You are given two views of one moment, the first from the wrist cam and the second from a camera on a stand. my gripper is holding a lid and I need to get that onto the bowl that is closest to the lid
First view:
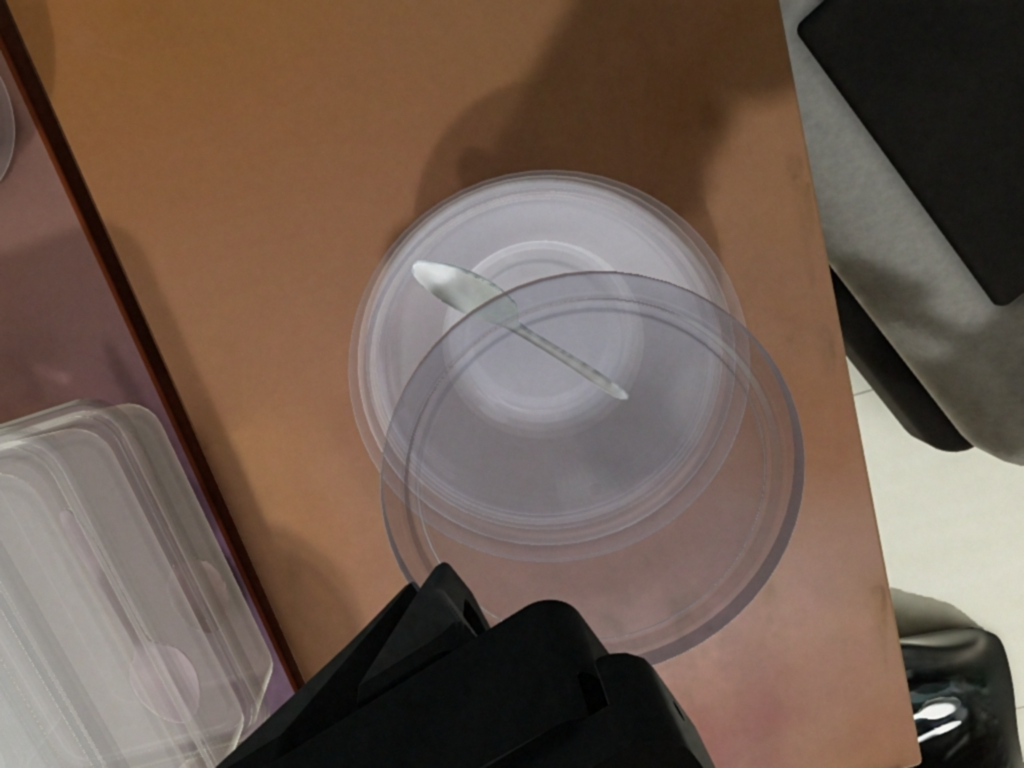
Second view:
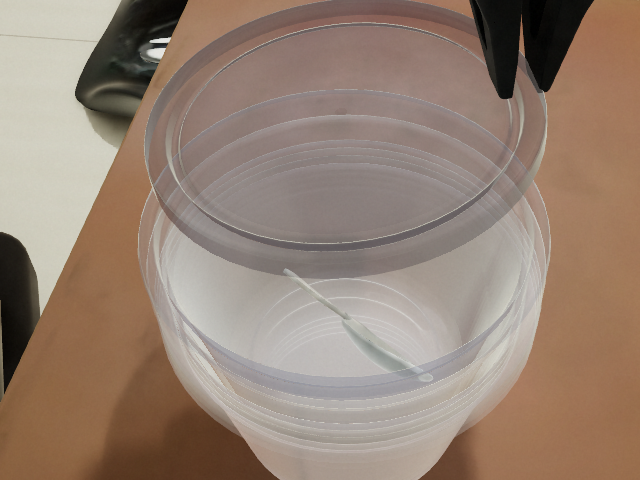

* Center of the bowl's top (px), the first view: (547, 383)
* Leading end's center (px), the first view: (591, 481)
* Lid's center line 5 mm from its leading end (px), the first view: (594, 487)
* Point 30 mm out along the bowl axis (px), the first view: (550, 413)
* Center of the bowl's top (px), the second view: (342, 215)
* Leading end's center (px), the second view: (343, 127)
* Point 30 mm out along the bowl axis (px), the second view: (341, 135)
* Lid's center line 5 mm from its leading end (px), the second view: (341, 114)
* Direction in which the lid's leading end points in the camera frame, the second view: [0.12, 0.67, 0.73]
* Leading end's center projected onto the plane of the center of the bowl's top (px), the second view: (343, 143)
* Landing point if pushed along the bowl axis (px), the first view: (589, 472)
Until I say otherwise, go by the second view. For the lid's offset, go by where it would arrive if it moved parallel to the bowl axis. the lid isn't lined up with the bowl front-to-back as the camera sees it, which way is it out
back, away from the camera
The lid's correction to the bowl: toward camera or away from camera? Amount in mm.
Toward camera, 30.4 mm.
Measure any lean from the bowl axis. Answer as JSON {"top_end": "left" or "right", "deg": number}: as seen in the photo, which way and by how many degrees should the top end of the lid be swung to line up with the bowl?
{"top_end": "right", "deg": 4.9}
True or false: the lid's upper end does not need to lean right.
false
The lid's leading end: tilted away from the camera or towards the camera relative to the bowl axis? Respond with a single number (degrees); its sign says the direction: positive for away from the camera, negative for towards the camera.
-0.4
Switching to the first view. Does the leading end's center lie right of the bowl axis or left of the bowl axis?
Right
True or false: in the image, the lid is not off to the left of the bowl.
True
